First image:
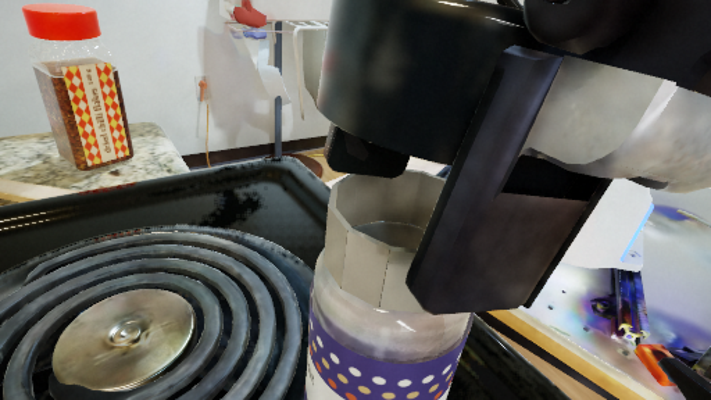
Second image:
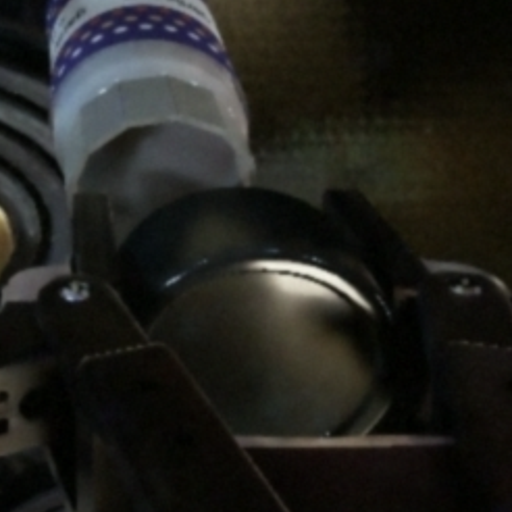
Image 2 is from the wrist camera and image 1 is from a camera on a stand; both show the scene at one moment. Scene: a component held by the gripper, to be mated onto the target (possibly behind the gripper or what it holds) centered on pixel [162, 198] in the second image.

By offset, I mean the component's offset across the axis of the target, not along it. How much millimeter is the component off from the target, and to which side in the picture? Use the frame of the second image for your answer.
8.2 mm to the right
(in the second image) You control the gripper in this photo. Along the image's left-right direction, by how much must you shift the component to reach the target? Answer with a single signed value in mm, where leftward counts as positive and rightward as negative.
+8.2 mm
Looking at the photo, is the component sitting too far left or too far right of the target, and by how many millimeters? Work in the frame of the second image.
Too far right, 8.2 mm
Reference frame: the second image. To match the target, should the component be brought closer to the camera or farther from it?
Closer
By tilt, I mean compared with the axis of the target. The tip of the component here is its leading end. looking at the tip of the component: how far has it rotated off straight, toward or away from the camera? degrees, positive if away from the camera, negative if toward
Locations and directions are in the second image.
+6°
